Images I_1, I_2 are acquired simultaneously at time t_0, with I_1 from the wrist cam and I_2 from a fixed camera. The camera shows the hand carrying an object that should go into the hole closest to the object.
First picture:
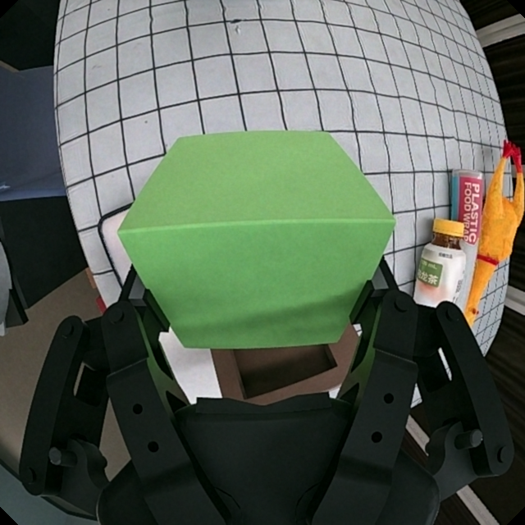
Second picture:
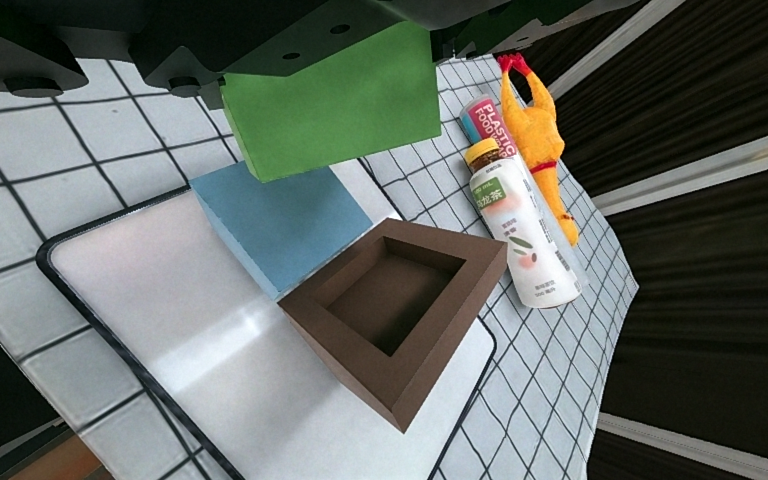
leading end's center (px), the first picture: (258, 286)
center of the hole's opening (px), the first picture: (275, 341)
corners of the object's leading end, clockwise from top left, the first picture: (200, 244), (312, 239), (338, 342), (184, 349)
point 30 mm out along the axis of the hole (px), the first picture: (272, 327)
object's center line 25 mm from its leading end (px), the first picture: (257, 253)
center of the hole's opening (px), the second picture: (385, 278)
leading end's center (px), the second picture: (334, 157)
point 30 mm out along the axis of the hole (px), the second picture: (372, 241)
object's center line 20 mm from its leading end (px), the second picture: (320, 110)
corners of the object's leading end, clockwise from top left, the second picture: (251, 174), (366, 144), (443, 135), (262, 186)
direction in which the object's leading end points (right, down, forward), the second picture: [0.20, 0.88, 0.43]
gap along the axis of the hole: 80 mm
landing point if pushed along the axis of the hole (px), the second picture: (378, 278)
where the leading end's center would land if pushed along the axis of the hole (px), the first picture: (271, 338)

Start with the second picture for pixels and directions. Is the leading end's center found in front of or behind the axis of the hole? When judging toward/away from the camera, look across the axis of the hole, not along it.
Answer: behind

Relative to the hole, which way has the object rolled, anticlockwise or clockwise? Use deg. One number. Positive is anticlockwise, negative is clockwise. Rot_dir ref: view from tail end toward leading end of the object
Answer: -15

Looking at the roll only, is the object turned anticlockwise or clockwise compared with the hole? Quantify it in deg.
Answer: clockwise, 15°

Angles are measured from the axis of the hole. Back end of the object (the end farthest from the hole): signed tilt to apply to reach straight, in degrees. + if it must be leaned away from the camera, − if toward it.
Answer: -7°

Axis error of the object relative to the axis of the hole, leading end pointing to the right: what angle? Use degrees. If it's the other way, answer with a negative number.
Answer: -4
